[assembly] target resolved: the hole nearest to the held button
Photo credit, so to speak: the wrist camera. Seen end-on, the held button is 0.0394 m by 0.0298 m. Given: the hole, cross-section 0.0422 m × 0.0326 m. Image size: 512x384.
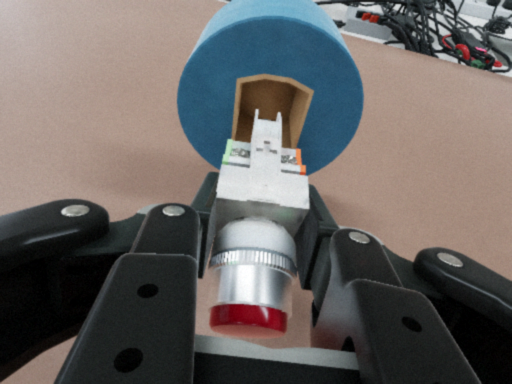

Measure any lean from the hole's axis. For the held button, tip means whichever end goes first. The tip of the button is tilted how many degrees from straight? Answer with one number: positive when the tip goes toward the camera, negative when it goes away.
+6°
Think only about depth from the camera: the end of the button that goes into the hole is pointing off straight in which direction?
Toward the camera
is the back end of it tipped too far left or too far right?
left
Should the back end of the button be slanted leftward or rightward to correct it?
It should be slanted rightward.
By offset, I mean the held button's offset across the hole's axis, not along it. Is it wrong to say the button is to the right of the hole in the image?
Yes
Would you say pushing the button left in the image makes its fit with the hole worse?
Yes
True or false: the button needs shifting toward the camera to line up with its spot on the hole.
False
